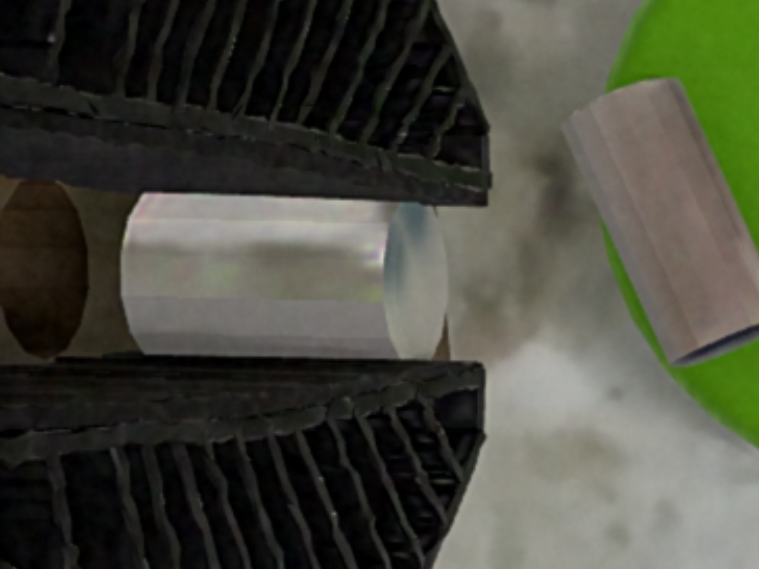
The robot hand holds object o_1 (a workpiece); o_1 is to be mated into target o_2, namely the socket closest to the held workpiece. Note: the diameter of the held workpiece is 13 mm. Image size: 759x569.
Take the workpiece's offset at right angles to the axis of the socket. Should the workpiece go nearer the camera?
No
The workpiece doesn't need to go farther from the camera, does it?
Yes, it does.
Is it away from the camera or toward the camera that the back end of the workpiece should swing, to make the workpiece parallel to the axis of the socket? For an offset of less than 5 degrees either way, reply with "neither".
neither
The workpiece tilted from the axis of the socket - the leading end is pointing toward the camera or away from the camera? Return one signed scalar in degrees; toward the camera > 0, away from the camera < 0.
0
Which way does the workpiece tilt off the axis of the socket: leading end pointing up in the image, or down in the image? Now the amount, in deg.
Up, 1 degree
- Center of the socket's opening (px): (43, 267)
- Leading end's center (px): (158, 275)
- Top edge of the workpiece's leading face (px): (156, 185)
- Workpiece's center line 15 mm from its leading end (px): (363, 280)
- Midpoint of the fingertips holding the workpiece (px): (319, 279)
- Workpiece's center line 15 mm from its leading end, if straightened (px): (363, 278)
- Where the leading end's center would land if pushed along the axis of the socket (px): (27, 273)
